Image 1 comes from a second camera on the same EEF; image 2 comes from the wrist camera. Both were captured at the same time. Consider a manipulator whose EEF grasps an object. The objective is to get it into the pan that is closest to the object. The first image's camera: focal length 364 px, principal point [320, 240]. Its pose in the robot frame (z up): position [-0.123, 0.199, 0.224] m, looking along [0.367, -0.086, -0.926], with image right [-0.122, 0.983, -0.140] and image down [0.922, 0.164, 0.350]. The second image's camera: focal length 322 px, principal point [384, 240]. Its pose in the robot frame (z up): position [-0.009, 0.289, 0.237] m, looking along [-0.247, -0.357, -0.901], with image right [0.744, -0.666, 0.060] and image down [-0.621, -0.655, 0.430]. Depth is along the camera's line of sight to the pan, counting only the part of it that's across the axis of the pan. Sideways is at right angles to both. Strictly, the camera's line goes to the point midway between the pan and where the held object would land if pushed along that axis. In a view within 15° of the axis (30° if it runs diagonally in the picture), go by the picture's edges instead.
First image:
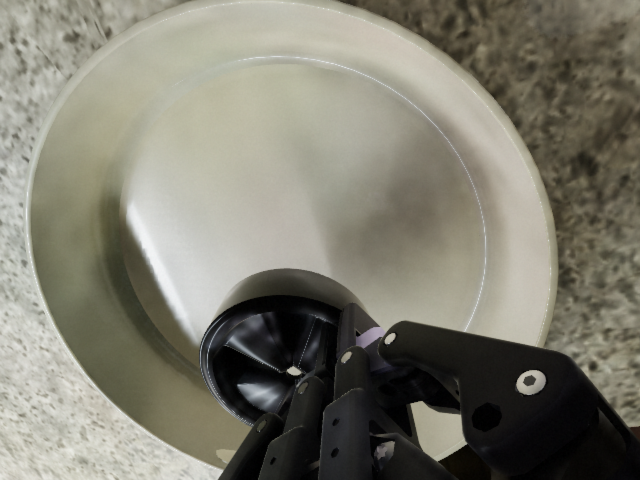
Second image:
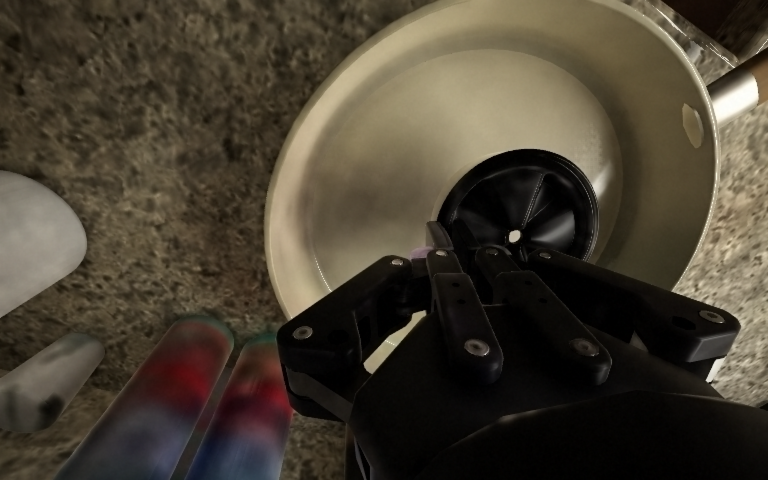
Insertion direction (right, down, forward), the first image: [0.14, -0.35, 0.93]
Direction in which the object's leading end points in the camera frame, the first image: [0.07, -0.39, 0.92]
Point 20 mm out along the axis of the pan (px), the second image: [503, 273]
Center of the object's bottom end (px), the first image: [295, 337]
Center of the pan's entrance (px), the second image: [491, 257]
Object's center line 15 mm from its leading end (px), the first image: [291, 355]

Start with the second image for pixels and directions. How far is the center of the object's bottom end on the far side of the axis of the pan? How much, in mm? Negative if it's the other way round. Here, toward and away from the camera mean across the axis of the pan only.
-17.4

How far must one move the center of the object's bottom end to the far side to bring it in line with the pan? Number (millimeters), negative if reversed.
17.4
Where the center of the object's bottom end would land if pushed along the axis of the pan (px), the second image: [497, 223]

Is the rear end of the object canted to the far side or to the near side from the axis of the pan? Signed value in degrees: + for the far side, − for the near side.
-4
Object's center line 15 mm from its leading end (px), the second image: [509, 234]
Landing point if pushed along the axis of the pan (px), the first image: [296, 333]
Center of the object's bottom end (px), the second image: [499, 225]
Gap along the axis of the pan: 3.5 mm

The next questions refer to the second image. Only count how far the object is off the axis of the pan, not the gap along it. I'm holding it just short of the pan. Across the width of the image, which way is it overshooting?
To the right.
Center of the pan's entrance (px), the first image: [268, 302]
